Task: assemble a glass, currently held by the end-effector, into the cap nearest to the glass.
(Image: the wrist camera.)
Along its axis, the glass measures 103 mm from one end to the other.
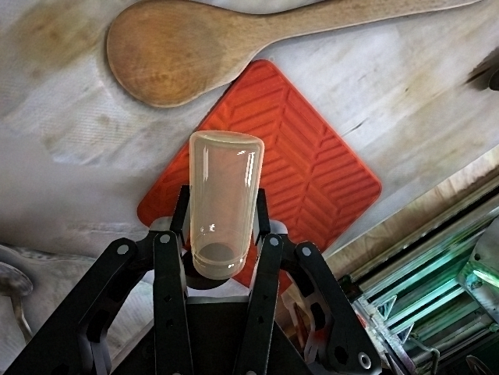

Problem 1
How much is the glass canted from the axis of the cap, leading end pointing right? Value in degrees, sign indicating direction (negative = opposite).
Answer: -5.3

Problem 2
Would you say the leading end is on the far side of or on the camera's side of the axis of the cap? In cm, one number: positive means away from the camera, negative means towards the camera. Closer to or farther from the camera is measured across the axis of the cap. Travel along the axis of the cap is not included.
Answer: -1.16

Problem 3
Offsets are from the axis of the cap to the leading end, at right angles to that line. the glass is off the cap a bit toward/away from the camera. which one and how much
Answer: toward, 11.6 mm

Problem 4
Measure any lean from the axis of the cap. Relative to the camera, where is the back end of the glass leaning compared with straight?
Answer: Toward the camera

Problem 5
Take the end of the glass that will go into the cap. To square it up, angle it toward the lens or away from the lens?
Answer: Toward the lens

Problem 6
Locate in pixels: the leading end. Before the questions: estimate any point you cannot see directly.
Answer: (219, 257)

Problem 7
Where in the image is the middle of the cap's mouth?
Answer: (207, 258)

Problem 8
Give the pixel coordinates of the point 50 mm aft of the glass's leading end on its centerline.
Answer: (223, 207)

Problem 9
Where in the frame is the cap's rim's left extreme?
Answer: (180, 262)

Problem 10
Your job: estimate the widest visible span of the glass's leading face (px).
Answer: 53 px

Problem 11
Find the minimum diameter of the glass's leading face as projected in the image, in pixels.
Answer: 40 px

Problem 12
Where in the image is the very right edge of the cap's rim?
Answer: (233, 254)

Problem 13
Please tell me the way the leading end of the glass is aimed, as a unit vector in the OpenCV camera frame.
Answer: [-0.12, 0.90, 0.41]

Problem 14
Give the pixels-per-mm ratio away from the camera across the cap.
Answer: 0.7

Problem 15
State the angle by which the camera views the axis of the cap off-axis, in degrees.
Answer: 53.6°

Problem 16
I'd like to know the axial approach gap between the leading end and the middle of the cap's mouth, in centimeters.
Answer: 0.74 cm

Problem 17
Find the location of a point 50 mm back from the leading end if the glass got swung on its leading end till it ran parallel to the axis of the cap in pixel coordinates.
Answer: (216, 203)

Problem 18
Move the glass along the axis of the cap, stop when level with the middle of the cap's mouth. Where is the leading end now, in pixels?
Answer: (220, 264)

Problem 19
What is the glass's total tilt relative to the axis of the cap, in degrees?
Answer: 10.6°

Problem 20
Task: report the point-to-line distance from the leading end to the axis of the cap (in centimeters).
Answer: 1.57 cm
